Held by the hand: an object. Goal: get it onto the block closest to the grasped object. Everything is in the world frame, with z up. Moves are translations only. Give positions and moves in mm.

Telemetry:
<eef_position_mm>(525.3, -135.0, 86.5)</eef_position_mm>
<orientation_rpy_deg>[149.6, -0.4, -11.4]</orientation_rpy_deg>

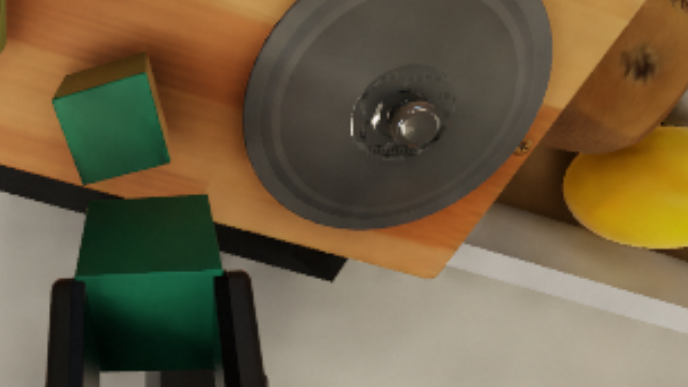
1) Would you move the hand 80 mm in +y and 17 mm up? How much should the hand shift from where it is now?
(0.0, 80.0, 17.0)
